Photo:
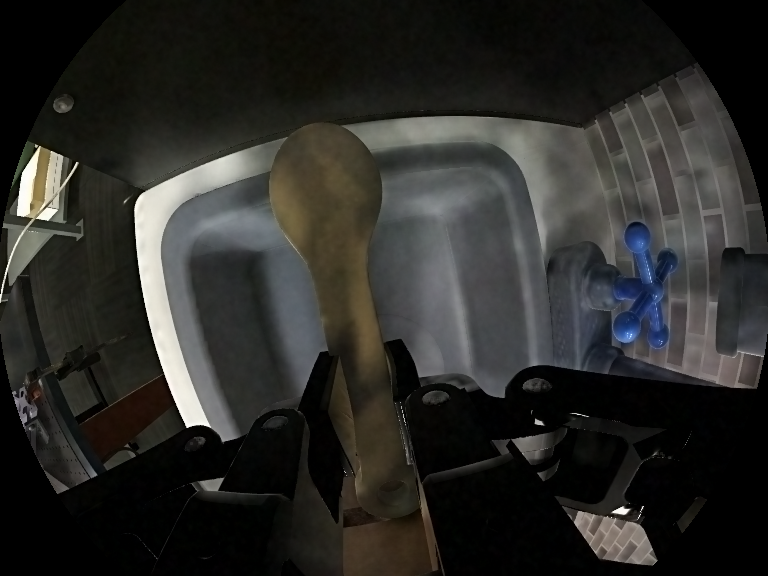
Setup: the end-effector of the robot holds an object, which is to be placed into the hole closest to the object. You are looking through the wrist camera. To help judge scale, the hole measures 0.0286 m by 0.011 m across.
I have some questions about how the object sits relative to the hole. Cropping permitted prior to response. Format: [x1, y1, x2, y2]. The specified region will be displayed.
[270, 276, 570, 576]
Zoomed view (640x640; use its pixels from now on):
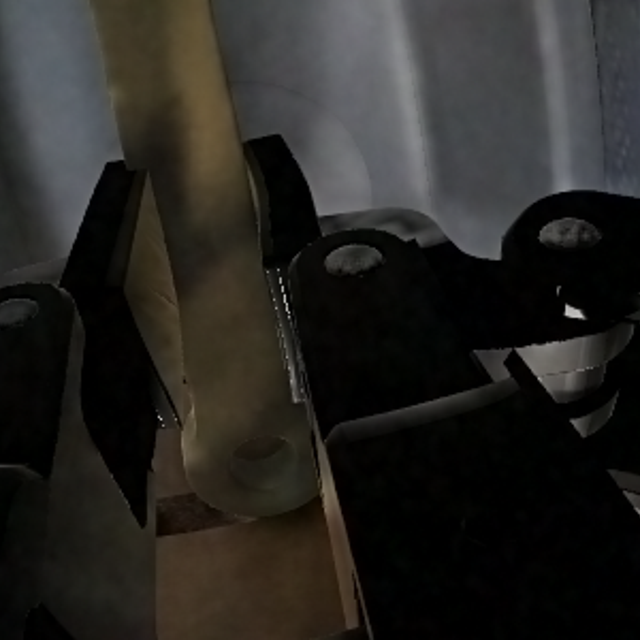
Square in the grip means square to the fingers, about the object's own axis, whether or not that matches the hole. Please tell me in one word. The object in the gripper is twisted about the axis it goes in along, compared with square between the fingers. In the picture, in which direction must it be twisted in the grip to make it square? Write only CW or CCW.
CW
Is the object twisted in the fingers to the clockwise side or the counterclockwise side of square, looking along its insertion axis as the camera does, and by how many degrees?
the counterclockwise side, 6 degrees
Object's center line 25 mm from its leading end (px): (249, 405)
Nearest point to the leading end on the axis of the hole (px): (199, 504)
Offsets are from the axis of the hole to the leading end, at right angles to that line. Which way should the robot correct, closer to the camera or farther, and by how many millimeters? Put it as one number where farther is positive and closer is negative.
+6 mm
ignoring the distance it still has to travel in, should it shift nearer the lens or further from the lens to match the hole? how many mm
further from the lens, 6 mm
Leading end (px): (276, 500)
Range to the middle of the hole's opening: 12.7 cm
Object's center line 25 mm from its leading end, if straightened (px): (247, 418)
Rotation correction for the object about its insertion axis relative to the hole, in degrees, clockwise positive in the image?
+4
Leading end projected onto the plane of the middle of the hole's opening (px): (278, 505)
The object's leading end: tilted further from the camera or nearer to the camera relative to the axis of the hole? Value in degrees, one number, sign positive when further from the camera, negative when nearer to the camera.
-8
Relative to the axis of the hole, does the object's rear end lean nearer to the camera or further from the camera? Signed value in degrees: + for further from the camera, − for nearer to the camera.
8
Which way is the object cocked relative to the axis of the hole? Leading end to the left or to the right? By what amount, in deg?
3° left
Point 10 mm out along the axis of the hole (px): (188, 481)
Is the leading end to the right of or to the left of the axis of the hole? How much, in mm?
14 mm right
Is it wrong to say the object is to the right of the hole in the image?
No
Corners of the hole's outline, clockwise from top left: (134, 501), (268, 477), (277, 515), (132, 539)
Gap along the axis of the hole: 2 mm
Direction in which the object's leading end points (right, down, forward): [0.21, 0.98, -0.07]
